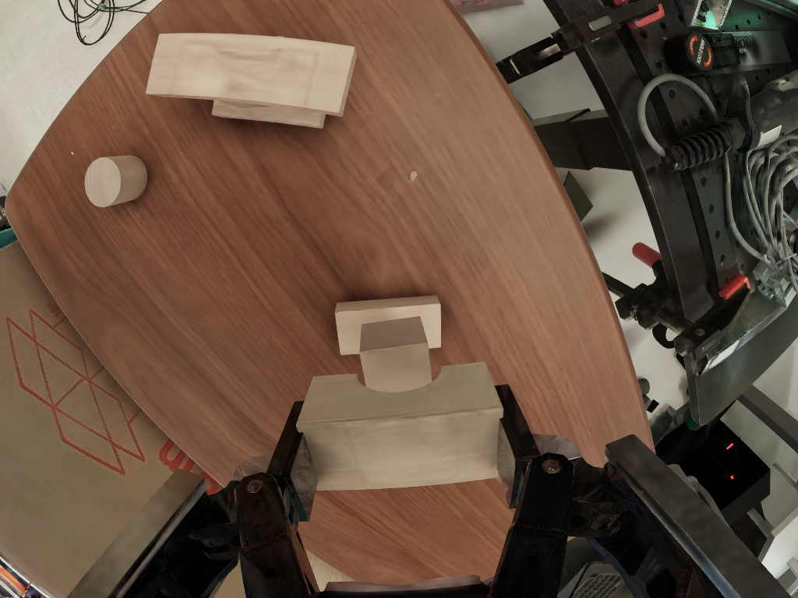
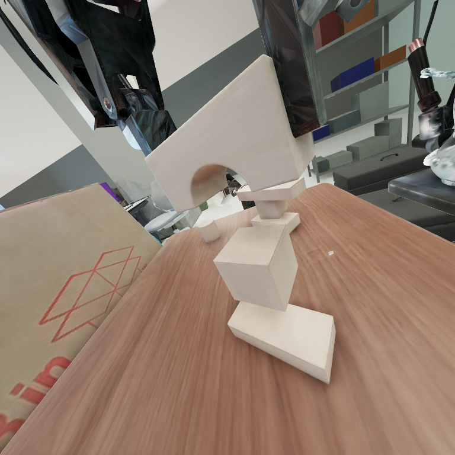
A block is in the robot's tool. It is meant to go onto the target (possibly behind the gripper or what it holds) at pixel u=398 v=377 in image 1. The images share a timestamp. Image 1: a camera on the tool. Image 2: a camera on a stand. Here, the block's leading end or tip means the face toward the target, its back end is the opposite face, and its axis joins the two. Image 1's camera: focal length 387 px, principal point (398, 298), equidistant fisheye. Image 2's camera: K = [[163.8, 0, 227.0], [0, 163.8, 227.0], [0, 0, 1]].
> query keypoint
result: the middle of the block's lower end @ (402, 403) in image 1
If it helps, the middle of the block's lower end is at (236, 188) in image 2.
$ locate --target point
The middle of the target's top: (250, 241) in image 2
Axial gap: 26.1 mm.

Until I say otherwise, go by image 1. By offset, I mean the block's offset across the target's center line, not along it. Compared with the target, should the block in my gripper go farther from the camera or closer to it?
It should go farther from the camera.
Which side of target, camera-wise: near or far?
Near.
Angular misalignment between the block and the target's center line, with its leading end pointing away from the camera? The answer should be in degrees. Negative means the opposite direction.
1
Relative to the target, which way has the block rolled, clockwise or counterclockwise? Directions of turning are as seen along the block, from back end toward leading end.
Clockwise
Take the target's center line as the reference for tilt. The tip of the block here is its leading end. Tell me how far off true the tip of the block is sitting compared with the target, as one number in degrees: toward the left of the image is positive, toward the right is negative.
-3°
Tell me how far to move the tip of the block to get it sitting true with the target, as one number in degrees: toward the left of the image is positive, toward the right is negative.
3°
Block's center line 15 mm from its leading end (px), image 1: (402, 428)
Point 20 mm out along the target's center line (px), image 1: (401, 404)
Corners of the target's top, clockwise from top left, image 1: (358, 351), (428, 342), (434, 400), (369, 409)
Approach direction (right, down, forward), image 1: [-0.06, -0.35, 0.94]
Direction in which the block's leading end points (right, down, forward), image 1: [0.00, -0.33, 0.94]
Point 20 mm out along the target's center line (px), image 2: (235, 205)
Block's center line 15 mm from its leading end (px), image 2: (223, 155)
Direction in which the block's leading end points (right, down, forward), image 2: [0.41, 0.84, 0.35]
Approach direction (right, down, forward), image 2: [0.38, 0.84, 0.40]
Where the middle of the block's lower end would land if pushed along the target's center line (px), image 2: (254, 235)
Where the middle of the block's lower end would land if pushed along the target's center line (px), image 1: (397, 367)
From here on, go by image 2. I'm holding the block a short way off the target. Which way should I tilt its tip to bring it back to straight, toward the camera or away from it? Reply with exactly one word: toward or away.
away
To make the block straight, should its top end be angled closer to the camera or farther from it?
It should be angled closer to the camera.
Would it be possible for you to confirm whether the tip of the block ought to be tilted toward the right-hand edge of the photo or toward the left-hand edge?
It ought to be tilted toward the left-hand edge.
